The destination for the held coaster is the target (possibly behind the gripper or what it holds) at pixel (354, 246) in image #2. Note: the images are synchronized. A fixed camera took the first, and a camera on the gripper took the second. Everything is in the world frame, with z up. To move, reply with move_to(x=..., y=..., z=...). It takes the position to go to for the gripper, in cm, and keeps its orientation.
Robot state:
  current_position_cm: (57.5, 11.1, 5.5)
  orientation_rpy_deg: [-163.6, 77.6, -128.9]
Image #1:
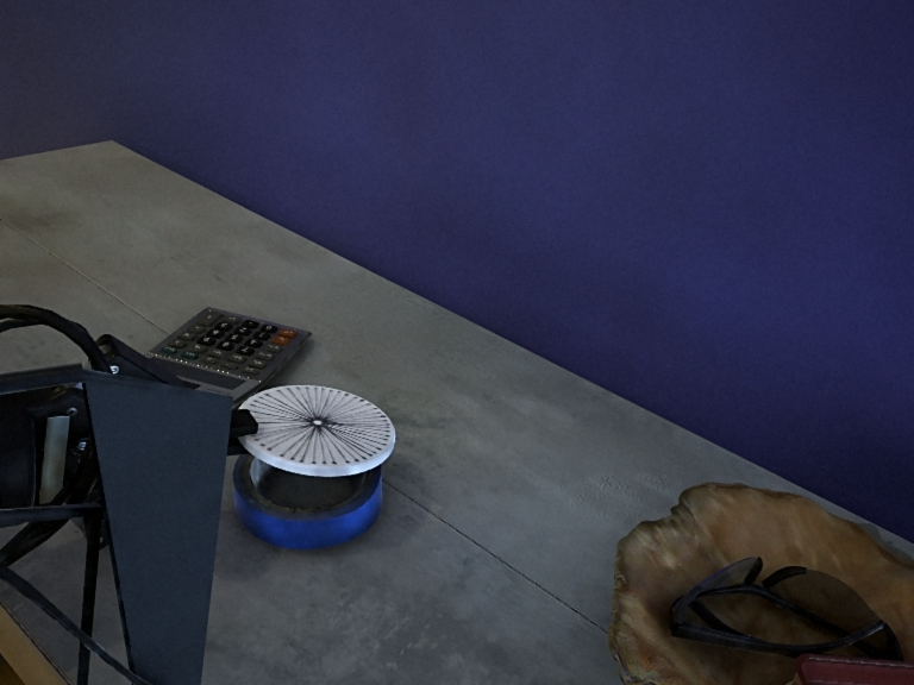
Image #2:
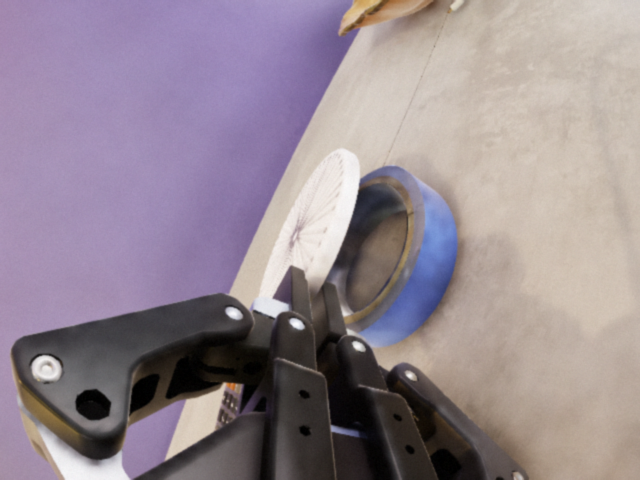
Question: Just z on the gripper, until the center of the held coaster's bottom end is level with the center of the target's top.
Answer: move_to(x=57.5, y=11.1, z=3.6)

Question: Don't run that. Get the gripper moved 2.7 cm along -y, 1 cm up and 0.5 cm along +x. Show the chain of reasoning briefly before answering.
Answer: Now at (57.5, 11.1, 5.5)
Move by (0.5, -2.7, 1.0)
x: 57.5 + 0.5 = 58.0
y: 11.1 - 2.7 = 8.4
z: 5.5 + 1.0 = 6.5
=> move_to(x=58.0, y=8.4, z=6.5)
